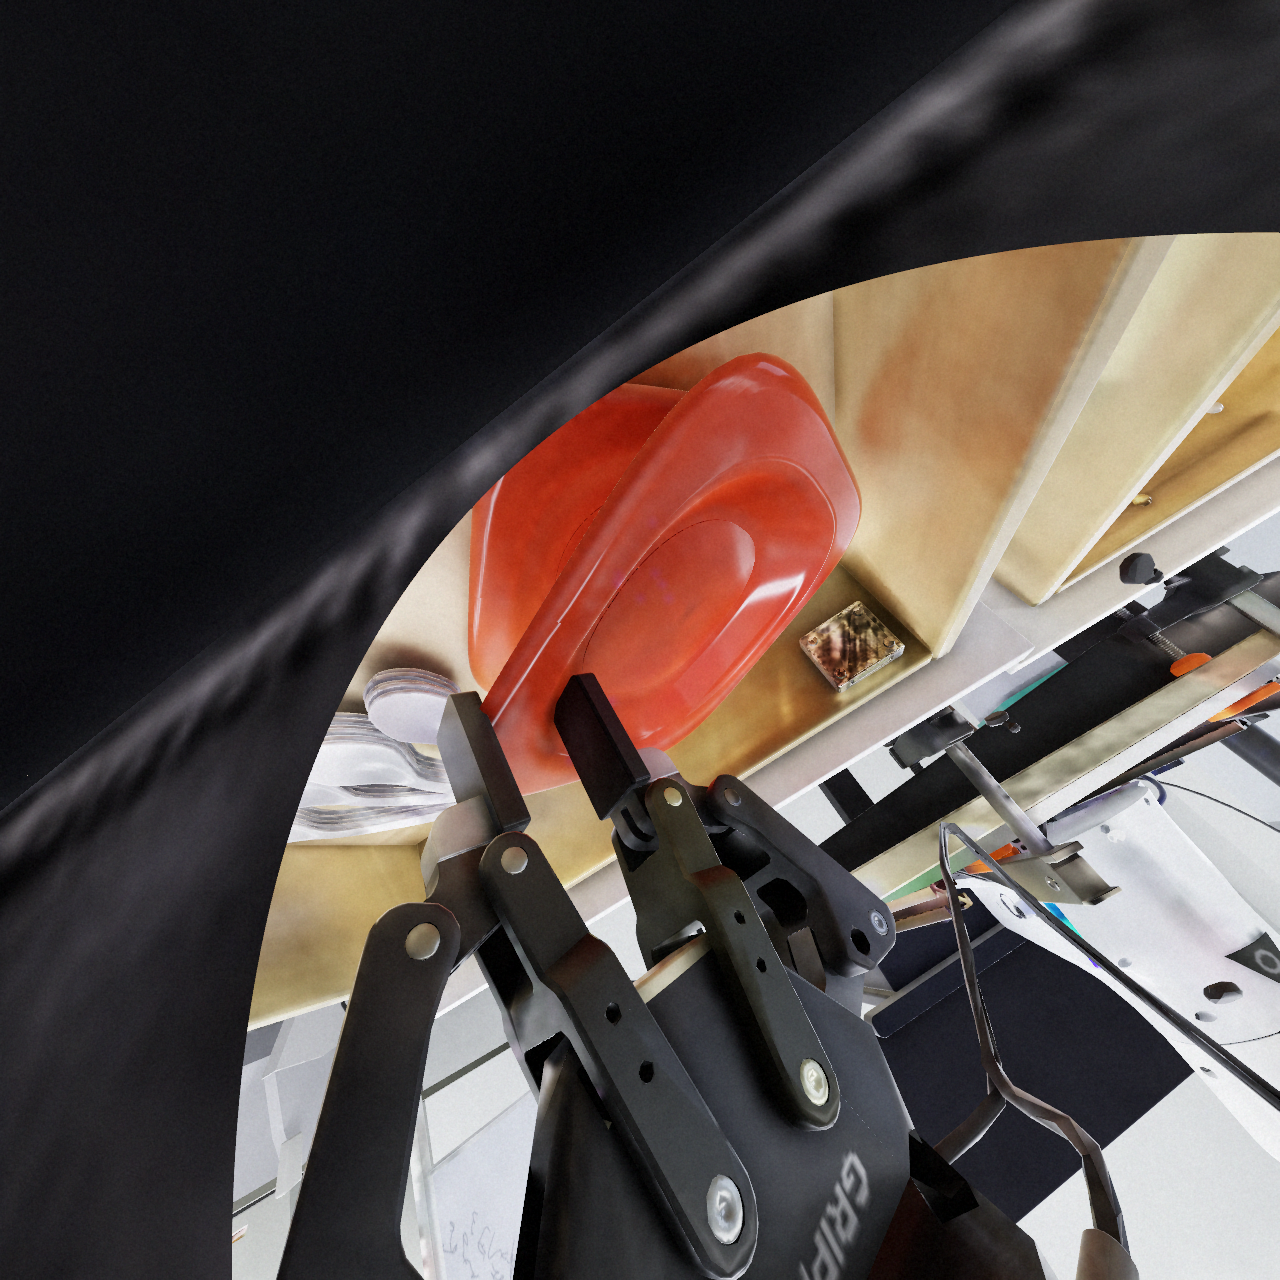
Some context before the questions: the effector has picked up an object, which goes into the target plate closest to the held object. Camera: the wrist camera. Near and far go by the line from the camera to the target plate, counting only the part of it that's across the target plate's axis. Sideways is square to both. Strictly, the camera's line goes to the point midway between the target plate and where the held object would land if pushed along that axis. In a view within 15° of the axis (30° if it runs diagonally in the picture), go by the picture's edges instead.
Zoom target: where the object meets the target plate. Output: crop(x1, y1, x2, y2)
crop(200, 270, 940, 1010)
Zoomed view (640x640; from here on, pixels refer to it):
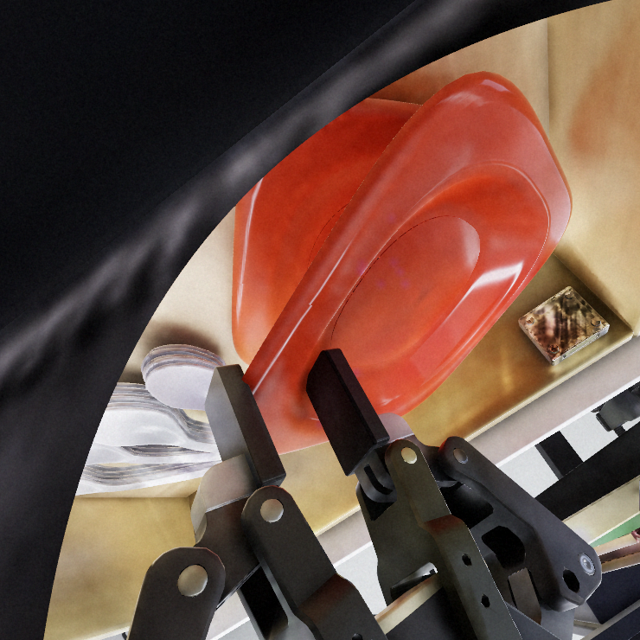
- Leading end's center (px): [409, 298]
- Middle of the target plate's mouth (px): [391, 270]
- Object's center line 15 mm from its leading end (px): [433, 320]
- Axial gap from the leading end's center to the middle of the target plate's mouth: 35 mm
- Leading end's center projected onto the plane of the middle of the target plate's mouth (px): [376, 247]
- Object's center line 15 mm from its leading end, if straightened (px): [427, 323]

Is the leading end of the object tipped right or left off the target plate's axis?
Left

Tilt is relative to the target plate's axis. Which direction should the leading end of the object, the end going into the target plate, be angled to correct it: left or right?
right

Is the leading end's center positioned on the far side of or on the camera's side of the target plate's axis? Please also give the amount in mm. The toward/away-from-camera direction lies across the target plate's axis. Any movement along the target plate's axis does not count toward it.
Camera's side, 21 mm

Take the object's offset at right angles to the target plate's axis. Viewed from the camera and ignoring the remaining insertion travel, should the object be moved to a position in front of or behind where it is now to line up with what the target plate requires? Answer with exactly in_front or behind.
behind
